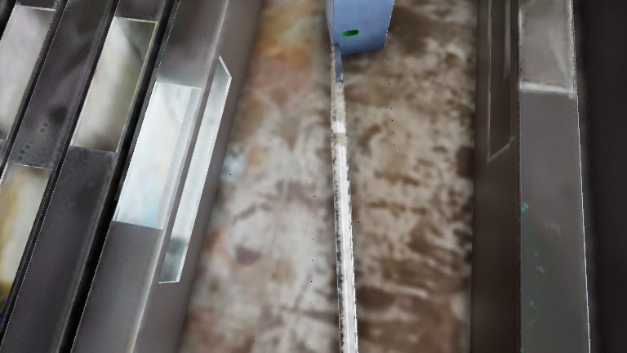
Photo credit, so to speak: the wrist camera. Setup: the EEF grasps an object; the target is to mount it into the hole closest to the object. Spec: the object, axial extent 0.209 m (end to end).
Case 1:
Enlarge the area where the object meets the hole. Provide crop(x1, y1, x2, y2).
crop(270, 10, 370, 110)
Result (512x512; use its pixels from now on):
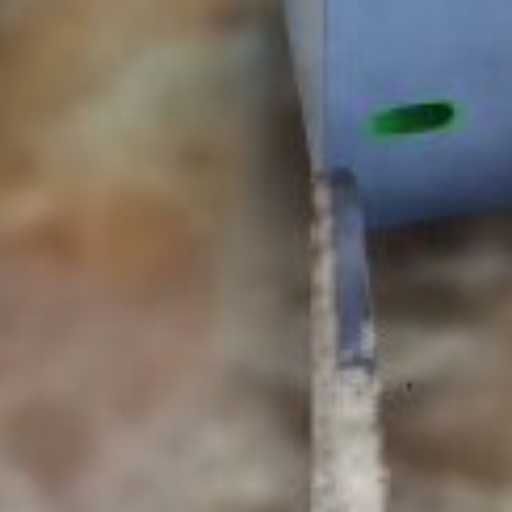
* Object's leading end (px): (335,170)
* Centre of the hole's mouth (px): (414,119)
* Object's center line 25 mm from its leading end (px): (347,432)
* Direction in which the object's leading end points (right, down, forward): [-0.02, -0.94, 0.34]
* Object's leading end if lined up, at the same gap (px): (418,143)
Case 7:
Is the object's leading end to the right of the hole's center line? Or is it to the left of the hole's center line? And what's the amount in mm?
Left, 7.0 mm
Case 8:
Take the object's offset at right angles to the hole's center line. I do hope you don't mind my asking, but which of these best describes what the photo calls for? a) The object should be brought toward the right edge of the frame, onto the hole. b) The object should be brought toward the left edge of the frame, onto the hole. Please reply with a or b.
a
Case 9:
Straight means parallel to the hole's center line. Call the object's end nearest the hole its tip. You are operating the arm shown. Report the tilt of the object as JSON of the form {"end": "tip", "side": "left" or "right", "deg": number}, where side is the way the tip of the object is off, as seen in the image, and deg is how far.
{"end": "tip", "side": "right", "deg": 6}
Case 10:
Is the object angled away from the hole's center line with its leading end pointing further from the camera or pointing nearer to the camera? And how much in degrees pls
Further, 6°
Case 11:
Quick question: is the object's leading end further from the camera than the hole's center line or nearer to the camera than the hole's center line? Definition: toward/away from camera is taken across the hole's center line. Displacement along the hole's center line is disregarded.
Further
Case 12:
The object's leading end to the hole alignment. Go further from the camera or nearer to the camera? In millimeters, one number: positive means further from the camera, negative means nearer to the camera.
-1.1
